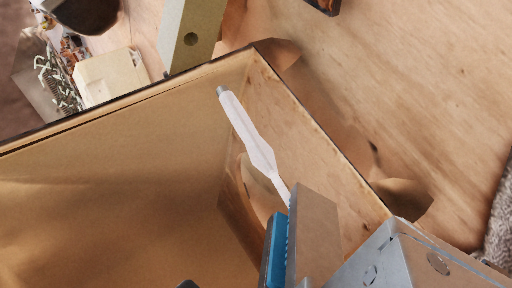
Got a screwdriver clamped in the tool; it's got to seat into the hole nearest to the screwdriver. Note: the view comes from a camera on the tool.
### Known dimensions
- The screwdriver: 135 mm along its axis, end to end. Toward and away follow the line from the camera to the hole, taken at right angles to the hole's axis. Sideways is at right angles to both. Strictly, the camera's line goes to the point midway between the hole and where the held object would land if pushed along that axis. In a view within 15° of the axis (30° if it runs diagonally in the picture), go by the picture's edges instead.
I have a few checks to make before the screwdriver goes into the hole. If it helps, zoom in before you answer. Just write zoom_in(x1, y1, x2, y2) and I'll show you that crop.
zoom_in(150, 30, 290, 170)
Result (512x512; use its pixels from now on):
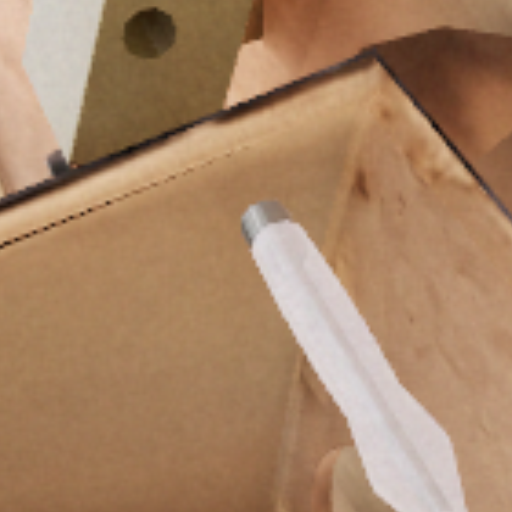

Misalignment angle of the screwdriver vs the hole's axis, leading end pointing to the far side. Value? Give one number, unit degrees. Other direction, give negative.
-4.3

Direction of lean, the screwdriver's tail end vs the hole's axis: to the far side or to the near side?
Far side

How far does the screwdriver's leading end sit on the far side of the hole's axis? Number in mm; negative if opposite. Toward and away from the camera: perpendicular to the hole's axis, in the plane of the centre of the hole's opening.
1

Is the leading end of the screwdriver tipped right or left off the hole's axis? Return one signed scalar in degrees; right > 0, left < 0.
-0.4

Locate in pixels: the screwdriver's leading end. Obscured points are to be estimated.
(263, 219)

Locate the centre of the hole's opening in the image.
(149, 33)

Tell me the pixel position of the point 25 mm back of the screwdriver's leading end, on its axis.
(316, 307)

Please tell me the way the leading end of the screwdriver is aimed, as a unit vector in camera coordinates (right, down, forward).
[-0.40, -0.66, 0.63]

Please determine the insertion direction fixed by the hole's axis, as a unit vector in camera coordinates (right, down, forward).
[-0.37, -0.62, 0.69]

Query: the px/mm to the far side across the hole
4.4

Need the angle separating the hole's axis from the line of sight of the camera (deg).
30.3

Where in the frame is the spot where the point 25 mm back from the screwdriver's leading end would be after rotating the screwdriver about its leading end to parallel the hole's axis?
(311, 300)

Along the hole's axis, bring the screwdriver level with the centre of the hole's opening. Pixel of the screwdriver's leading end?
(154, 36)

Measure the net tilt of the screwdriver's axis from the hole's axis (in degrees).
4.4
